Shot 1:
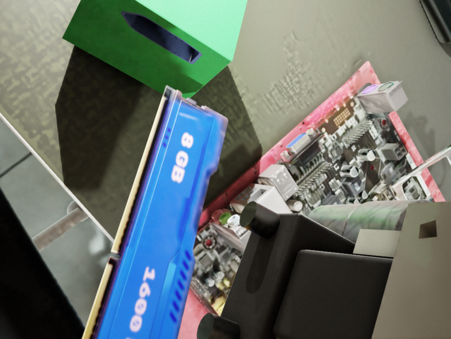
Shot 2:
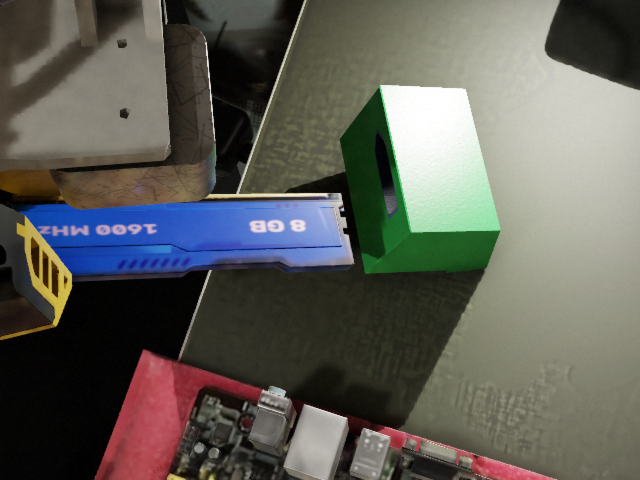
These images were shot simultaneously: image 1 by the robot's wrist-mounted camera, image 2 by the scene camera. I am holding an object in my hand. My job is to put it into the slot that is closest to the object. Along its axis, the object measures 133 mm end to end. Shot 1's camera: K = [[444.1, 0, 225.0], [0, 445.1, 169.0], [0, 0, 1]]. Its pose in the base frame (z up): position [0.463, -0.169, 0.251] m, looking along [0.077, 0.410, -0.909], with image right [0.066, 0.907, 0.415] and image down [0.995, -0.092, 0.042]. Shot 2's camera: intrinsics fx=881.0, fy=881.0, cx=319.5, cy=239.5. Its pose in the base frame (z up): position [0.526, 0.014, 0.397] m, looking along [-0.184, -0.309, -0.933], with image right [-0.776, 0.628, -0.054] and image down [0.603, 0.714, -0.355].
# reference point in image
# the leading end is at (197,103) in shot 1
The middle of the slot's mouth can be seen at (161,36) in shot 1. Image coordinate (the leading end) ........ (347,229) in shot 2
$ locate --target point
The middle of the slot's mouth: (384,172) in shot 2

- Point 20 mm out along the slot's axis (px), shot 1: (149,69)
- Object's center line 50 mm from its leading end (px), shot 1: (169,200)
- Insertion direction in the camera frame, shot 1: [0.19, -0.86, 0.48]
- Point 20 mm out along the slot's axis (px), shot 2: (342,171)
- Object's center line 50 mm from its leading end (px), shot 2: (230,232)
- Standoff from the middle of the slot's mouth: 22.3 mm
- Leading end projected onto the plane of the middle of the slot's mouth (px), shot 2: (395,228)
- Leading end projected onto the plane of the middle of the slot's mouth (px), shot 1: (207,67)
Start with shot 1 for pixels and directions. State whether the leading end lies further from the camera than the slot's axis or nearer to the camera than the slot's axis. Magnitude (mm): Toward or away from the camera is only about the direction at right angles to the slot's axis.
Further, 8.8 mm
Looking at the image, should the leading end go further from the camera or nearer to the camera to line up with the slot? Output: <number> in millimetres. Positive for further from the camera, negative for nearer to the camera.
-8.8
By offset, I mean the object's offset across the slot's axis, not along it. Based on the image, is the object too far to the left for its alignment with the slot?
No
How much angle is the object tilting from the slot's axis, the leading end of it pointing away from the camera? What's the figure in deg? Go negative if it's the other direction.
-0.2
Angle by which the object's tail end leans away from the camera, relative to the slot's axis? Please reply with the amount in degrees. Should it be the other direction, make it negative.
0.2
